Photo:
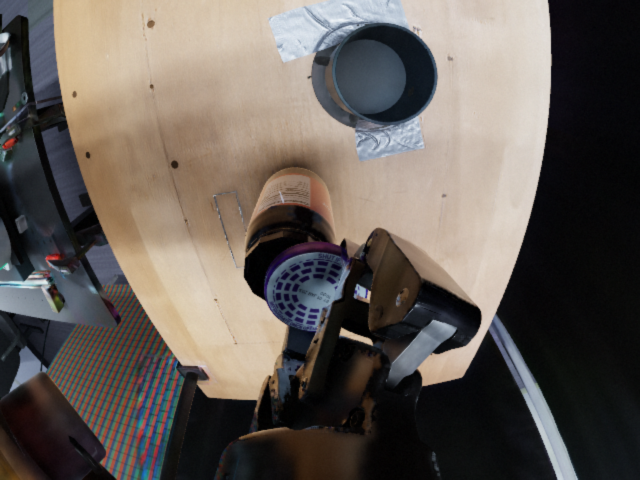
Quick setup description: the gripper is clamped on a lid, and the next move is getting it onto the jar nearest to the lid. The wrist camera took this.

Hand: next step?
Swing the lid's back end 5.5° further from the camera, pivoting on its leading end. Move the lid 19.0 mm to the left and 2.9 mm nearer to the camera. Then slide it straight on.
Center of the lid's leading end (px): x=316, y=286
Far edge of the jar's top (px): x=287, y=307
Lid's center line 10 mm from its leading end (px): x=316, y=296
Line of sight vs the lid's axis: 36.1°
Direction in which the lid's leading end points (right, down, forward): [-0.04, -0.44, 0.90]
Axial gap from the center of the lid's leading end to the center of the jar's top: 6.6 mm
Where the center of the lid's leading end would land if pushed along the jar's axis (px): x=315, y=280
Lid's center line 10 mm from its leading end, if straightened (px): x=316, y=297
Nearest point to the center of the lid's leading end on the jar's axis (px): x=286, y=282
